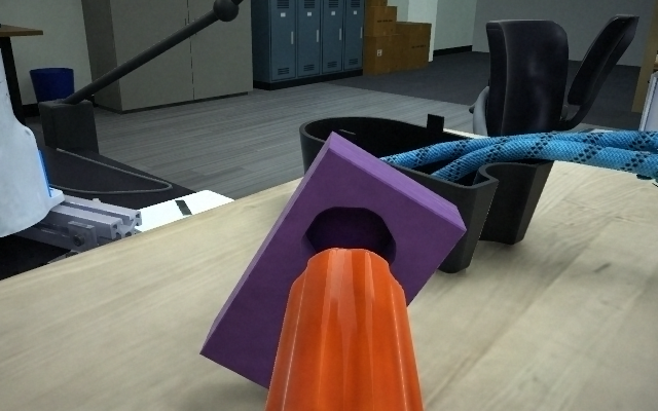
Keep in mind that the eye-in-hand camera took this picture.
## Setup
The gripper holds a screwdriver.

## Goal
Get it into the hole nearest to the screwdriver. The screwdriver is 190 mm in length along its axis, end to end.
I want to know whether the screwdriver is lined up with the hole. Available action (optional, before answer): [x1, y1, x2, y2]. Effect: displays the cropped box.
[170, 0, 580, 410]
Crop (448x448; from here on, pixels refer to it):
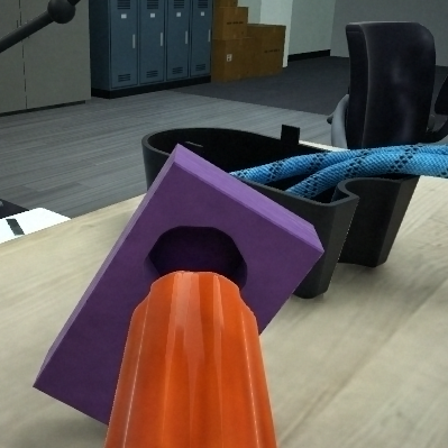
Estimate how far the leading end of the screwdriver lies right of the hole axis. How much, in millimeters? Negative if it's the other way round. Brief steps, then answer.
Leading end at (193, 316), hole at (194, 272)
Gap along the axis ≈ 42.3 mm
Pushed straight in, it lands at (196, 247)
Its miss has a component of 0.7 px right
Scale that way ≈ 3.22 px/mm
Offset = 0.7 / 3.22 = 0.2 mm
Final answer: 0.2
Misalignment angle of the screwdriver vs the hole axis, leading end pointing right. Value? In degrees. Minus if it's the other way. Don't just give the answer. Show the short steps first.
Leading end at (193, 316)
30 mm back along its center line: (192, 392)
If it were straight, that would be at (190, 393)
The difference has a component of 1.4 px right
At about 5.07 px/mm, that's 1.4 / 5.07 = 0.3 mm
Its rear end leans asin(0.3 / 30) = 1° that way, so its leading end points left
Final answer: -1
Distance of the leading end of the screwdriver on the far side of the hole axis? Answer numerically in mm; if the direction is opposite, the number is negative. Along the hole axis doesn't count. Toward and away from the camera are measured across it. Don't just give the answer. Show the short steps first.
Leading end at (193, 316), hole at (194, 272)
Gap along the axis ≈ 42.3 mm
Pushed straight in, it lands at (196, 247)
Its miss has a component of 25.3 px closer to the camera
Scale that way ≈ 2.93 px/mm
Offset = 25.3 / 2.93 = 8.6 mm
Final answer: -8.6
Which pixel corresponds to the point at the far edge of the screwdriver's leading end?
(191, 361)
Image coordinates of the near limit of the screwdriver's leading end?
(195, 268)
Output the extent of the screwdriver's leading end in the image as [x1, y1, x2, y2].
[141, 268, 247, 361]
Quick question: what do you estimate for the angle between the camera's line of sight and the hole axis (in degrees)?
26
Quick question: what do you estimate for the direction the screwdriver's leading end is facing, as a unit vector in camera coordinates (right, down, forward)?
[0.04, -0.36, 0.93]
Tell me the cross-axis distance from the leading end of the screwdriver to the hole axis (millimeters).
8.6
